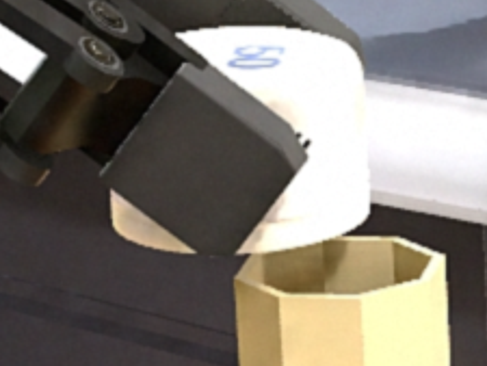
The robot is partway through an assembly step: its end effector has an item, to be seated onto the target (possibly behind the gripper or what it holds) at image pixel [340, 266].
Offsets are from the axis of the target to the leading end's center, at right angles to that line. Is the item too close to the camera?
No.
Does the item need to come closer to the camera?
Yes.
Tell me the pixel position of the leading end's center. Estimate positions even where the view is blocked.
(241, 215)
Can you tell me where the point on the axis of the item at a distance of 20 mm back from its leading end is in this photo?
(232, 62)
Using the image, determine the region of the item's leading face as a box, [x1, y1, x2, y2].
[112, 176, 370, 256]
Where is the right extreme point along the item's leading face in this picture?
(370, 208)
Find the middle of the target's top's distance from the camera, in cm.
62.5 cm
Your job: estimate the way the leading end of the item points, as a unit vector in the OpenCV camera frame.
[0.05, 0.95, 0.31]
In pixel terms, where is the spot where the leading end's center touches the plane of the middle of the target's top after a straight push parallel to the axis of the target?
(243, 258)
